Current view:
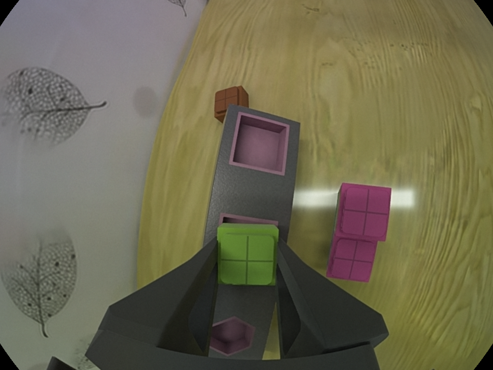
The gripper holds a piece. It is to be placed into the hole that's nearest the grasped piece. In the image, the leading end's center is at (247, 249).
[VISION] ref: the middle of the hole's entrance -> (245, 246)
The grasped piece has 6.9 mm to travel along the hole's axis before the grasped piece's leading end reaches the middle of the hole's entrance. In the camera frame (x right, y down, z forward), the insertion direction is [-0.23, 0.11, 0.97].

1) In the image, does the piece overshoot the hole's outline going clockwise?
No.
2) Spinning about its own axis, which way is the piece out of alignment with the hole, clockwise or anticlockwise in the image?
It's out anticlockwise.
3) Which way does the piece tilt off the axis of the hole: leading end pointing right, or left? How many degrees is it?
14 degrees right
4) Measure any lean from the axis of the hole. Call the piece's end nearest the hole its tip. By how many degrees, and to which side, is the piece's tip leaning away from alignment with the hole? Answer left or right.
14 degrees, right
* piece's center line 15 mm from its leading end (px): (247, 255)
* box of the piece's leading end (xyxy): [221, 223, 274, 273]
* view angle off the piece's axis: 14 degrees
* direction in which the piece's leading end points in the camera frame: [0.02, 0.07, 1.00]
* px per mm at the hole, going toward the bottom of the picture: 1.5
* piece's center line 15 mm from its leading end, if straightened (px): (254, 254)
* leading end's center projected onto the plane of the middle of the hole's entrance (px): (245, 247)
